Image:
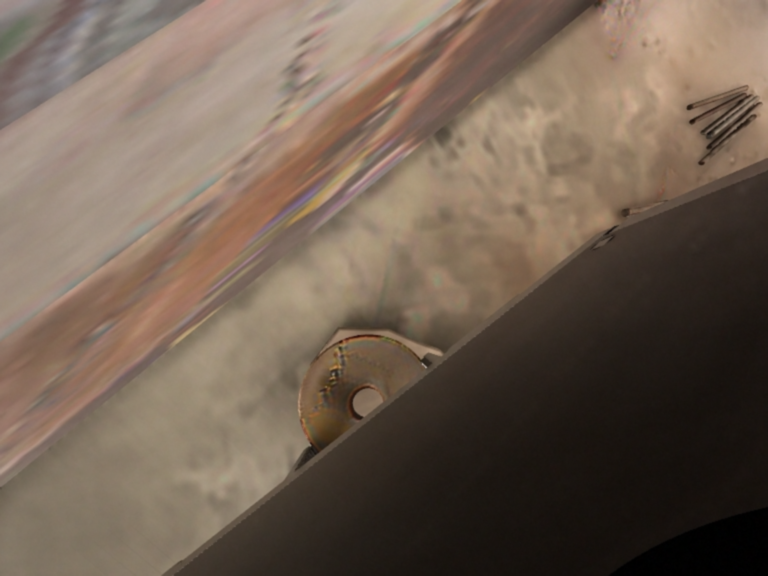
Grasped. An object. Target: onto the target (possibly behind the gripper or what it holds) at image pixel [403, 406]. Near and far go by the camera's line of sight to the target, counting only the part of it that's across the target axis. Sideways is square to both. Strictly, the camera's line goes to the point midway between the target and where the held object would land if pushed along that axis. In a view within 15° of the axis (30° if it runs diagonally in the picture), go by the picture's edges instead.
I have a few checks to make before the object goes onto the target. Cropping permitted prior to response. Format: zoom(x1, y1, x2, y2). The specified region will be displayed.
zoom(80, 70, 550, 540)
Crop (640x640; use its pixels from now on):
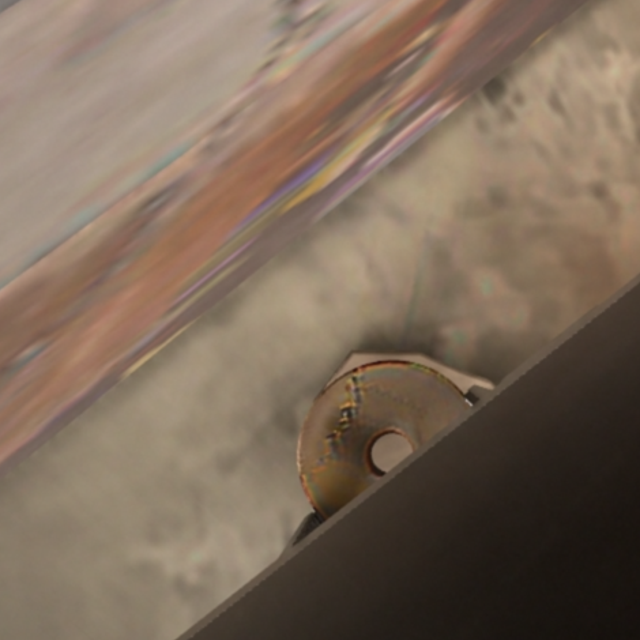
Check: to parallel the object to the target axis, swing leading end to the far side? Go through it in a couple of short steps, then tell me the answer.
Leading end at (391, 452)
10 mm back along its center line: (392, 461)
If it were straight, that would be at (396, 462)
The difference has a component of 2.2 px to the near side
At about 2.65 px/mm, that's 2.2 / 2.65 = 0.8 mm
Its tail end leans asin(0.8 / 10) = 5° that way, so its leading end points to the far side
=> no
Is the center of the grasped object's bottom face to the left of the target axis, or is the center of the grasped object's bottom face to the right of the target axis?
left
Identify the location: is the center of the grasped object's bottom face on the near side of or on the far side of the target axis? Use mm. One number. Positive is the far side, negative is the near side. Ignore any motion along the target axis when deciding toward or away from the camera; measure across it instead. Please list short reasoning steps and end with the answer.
Leading end at (391, 452), target at (440, 458)
Gap along the axis ≈ 37.6 mm
Pushed straight on, it lands at (378, 423)
Its miss has a component of 63.6 px to the near side
Scale that way ≈ 2.02 px/mm
Offset = 63.6 / 2.02 = 31.5 mm
=> -31.5
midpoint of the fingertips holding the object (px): (400, 463)
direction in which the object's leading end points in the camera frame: [-0.09, 0.01, 1.00]
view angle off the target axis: 26°
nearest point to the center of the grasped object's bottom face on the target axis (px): (466, 493)
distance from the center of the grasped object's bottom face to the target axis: 35.5 mm
